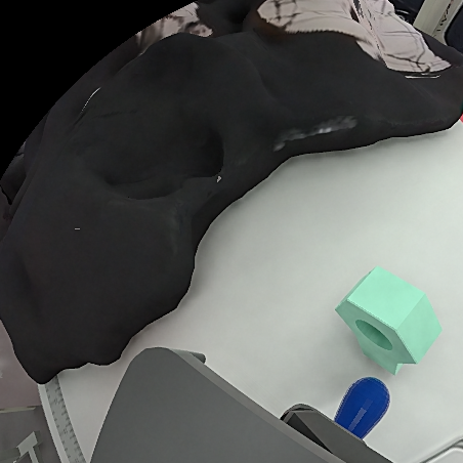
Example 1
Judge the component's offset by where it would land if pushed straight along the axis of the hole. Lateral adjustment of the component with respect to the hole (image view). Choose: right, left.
Left
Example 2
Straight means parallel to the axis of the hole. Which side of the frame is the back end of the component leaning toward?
Right
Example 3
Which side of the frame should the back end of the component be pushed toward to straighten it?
Left
